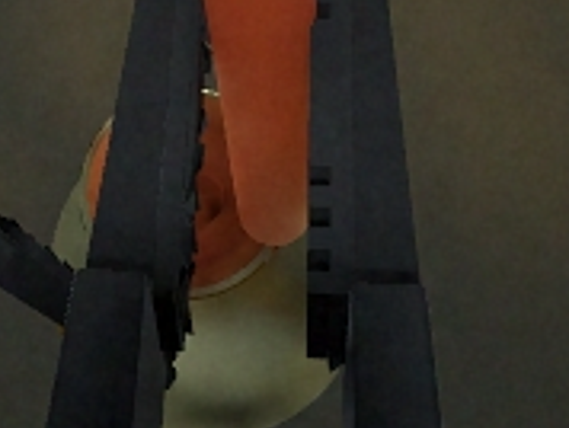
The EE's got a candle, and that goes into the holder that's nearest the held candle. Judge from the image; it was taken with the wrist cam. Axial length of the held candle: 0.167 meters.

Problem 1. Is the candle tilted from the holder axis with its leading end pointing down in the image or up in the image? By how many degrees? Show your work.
Leading end at (274, 210)
50 mm back along its center line: (268, 116)
If it were straight, that would be at (270, 120)
The difference has a component of 4.0 px up in the image
At about 7.76 px/mm, that's 4.0 / 7.76 = 0.5 mm
Its top leans asin(0.5 / 50) = 1° that way, so its leading end points down in the image
Answer: down, 1°

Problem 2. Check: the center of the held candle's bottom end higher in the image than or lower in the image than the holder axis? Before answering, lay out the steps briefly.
Leading end at (274, 210), holder at (184, 188)
Gap along the axis ≈ 2.3 mm
Pushed straight in, it lands at (274, 213)
Its miss has a component of 27.7 px down in the image
Scale that way ≈ 6.2 px/mm
Offset = 27.7 / 6.2 = 4.5 mm
Answer: lower

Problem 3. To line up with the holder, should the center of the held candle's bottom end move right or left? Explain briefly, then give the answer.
Leading end at (274, 210), holder at (184, 188)
Gap along the axis ≈ 2.3 mm
Pushed straight in, it lands at (274, 213)
Its miss has a component of 89.9 px right
Scale that way ≈ 6.17 px/mm
Offset = 89.9 / 6.17 = 14.6 mm
Answer: left
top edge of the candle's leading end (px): (273, 174)
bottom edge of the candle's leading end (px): (276, 247)
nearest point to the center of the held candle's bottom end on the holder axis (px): (183, 184)
